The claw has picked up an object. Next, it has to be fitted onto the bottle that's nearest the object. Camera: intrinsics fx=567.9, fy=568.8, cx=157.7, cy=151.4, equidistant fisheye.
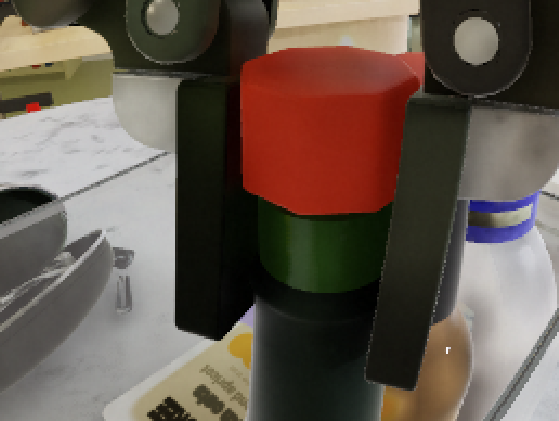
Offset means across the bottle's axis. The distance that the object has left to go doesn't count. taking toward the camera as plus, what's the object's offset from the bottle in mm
+1.7 mm

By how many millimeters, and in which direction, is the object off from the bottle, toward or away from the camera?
1.7 mm toward the camera

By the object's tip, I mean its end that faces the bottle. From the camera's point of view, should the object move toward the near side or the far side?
Toward the far side.
